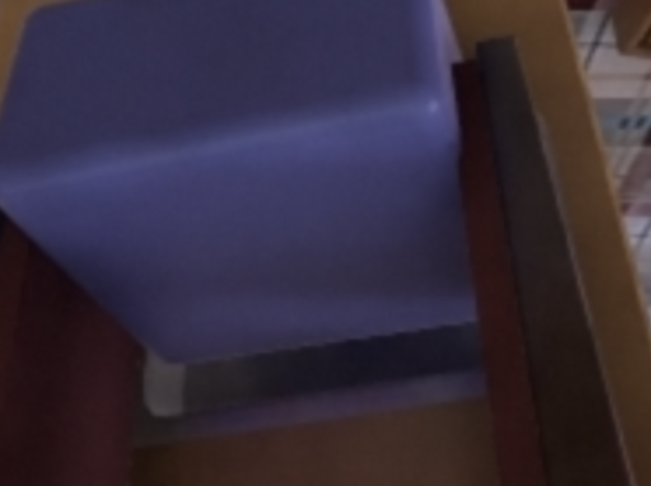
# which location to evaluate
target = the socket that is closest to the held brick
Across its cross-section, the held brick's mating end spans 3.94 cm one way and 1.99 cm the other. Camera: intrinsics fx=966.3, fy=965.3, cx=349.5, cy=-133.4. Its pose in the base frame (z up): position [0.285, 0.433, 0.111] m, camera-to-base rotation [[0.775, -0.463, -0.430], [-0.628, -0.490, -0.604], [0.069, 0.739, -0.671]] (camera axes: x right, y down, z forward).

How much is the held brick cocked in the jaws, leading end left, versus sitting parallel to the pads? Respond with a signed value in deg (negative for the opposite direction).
0
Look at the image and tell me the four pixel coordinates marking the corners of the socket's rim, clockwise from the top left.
(156, 194), (508, 129), (553, 357), (141, 419)
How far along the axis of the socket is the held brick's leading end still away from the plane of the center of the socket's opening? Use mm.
2 mm
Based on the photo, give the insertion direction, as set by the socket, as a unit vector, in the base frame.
[-0.41, -0.91, 0.00]
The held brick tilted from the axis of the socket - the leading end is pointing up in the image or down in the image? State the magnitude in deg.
down, 6°
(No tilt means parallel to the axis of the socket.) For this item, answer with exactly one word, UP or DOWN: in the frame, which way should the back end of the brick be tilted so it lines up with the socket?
DOWN
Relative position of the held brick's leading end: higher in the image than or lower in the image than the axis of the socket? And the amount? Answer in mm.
0 mm
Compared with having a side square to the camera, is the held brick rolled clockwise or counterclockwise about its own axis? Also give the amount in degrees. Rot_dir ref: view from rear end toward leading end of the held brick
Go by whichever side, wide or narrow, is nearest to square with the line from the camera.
clockwise, 29°
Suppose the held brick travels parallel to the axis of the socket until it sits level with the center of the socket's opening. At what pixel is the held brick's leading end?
(338, 264)
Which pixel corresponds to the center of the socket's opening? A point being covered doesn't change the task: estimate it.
(333, 267)
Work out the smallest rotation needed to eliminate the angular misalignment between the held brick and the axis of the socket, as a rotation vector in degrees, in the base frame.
[6, -2, 0]
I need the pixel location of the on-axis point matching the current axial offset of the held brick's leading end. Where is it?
(328, 260)
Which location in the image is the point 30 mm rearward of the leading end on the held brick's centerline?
(242, 110)
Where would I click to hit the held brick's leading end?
(333, 257)
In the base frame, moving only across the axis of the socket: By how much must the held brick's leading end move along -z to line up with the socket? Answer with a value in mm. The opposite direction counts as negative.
0
